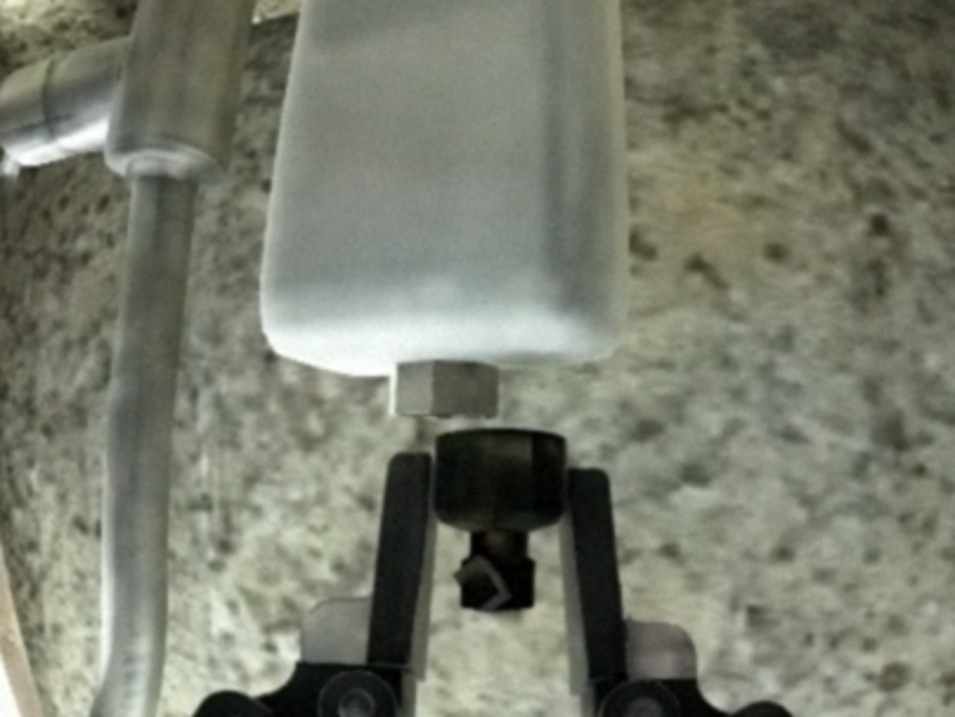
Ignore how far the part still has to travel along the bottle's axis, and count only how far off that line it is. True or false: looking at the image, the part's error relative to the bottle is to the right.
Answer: True
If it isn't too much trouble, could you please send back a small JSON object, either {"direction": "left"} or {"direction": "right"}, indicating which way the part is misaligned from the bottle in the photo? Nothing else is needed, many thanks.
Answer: {"direction": "right"}
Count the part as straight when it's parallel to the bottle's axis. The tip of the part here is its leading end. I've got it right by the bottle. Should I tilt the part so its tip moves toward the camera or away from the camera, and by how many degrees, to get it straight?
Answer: Tip toward the camera, 7°
